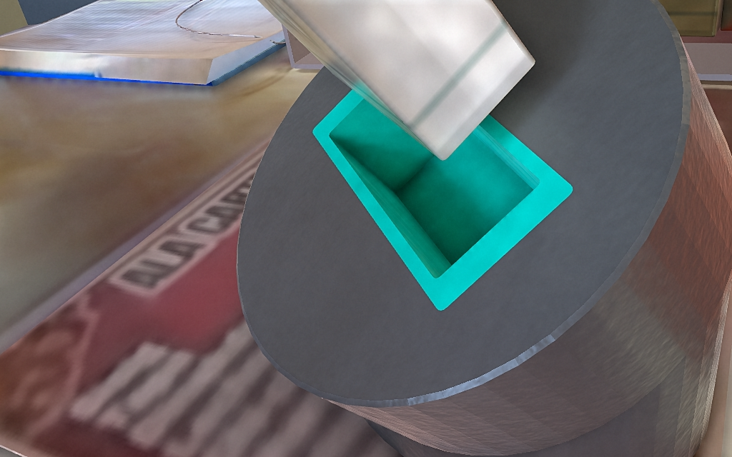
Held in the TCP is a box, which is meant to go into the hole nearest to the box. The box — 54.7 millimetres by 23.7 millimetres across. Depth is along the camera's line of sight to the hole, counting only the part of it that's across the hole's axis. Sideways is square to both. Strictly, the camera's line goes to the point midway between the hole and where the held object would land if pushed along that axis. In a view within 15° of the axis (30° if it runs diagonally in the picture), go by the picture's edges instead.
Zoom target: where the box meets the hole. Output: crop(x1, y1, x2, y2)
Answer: crop(280, 0, 690, 410)
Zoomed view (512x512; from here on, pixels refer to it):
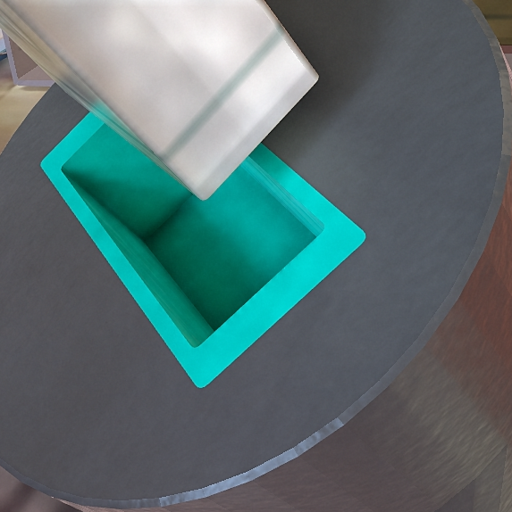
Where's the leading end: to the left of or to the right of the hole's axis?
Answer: Right
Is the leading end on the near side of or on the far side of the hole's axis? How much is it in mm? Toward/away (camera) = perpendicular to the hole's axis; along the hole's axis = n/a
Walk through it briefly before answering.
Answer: Leading end at [173, 85], hole at [172, 193]
Gap along the axis ≈ 9.5 mm
Pushed straight in, it lands at [202, 119]
Its miss has a component of 32.4 px to the far side
Scale that way ≈ 3.79 px/mm
Offset = 32.4 / 3.79 = 8.5 mm
Answer: Far side, 8.5 mm
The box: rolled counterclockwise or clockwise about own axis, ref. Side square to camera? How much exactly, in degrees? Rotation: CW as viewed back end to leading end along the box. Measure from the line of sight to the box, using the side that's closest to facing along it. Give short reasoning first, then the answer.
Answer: Across its leading end, its midline runs from [124, 139] to [222, 31]
Square to the camera, that would run from [120, 134] to [227, 34]
So it's rolled about 9° counterclockwise
Answer: Counterclockwise, 9°
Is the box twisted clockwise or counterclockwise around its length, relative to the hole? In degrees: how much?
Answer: Counterclockwise, 5°
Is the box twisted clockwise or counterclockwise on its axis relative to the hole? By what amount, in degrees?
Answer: Counterclockwise, 5°
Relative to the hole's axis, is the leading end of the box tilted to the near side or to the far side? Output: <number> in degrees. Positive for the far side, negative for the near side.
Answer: -4
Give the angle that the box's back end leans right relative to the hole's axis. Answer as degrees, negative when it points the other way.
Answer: 0
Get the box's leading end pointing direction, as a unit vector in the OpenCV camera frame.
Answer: [0.62, 0.50, 0.61]
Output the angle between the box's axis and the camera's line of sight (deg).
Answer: 58°
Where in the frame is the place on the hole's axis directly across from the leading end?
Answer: [140, 161]
